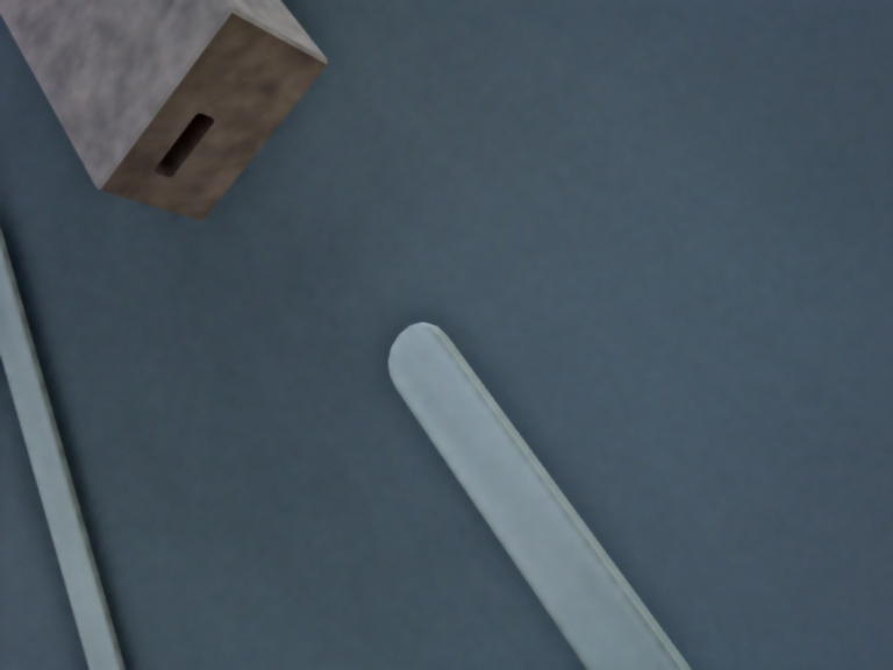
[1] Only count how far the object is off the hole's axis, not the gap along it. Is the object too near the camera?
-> No

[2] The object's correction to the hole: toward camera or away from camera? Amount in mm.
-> Toward camera, 3.1 mm.

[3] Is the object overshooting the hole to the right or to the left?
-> right

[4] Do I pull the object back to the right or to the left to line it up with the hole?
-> left

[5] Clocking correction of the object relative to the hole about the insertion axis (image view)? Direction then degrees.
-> CW 8 deg
